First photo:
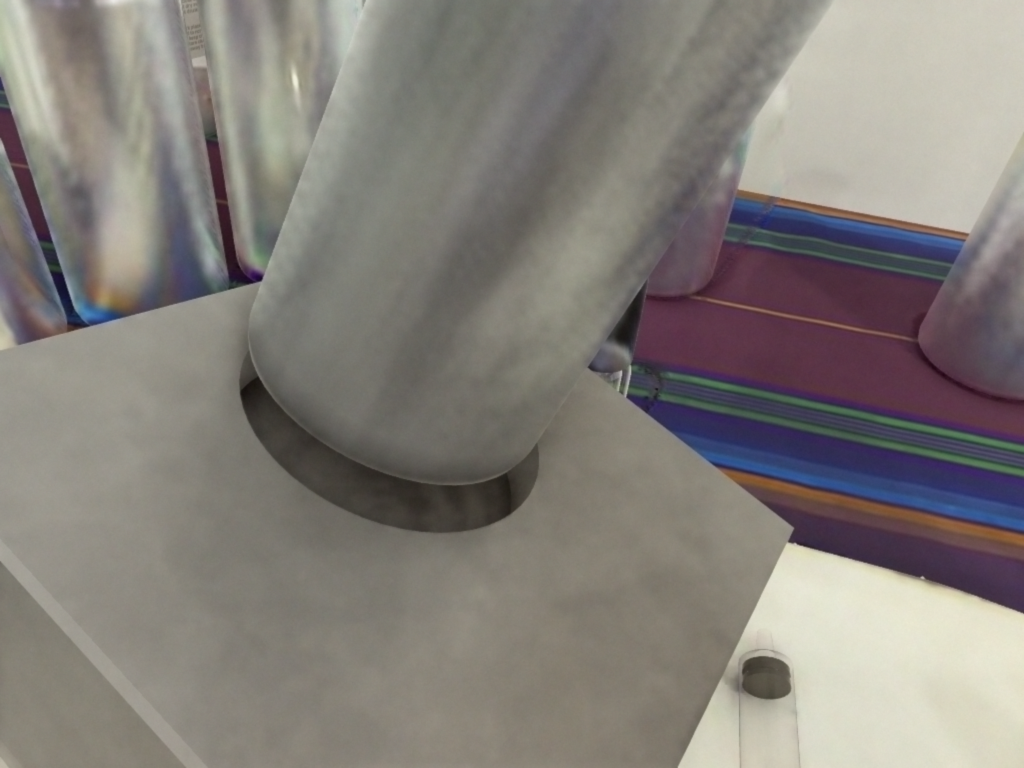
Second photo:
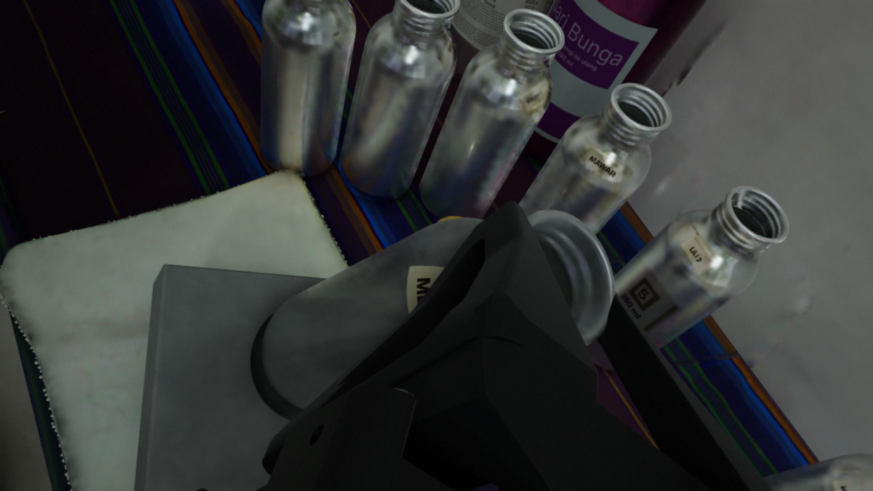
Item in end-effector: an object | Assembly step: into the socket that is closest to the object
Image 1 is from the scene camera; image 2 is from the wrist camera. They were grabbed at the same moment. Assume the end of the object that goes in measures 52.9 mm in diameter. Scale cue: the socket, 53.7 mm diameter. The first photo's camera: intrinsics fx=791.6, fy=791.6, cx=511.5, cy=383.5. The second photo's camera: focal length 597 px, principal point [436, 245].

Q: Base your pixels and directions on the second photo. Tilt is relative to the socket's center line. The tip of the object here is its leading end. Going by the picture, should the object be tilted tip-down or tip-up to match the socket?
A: tip-down
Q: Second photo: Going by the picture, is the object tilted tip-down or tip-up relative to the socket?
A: tip-up
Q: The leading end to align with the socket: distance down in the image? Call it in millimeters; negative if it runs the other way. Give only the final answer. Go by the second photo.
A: 2.9
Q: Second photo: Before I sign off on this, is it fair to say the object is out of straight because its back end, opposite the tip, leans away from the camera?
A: Yes
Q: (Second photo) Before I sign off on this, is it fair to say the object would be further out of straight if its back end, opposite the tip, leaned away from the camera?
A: Yes
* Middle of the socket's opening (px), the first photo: [399, 409]
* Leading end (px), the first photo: [398, 375]
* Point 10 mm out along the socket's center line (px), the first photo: [419, 366]
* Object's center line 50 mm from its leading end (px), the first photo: [530, 116]
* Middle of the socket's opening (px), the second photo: [311, 360]
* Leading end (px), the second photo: [319, 350]
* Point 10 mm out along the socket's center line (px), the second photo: [319, 357]
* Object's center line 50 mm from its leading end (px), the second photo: [371, 334]
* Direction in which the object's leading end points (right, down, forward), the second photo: [-0.55, 0.26, 0.80]
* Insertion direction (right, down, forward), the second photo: [-0.51, 0.28, 0.81]
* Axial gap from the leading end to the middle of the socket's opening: 3.6 mm
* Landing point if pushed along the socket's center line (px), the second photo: [316, 351]
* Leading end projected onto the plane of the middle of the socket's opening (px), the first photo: [391, 391]
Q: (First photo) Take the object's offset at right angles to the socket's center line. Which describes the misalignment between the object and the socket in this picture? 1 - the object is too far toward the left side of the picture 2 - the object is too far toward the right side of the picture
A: 1
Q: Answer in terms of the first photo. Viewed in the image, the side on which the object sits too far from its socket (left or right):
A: Left
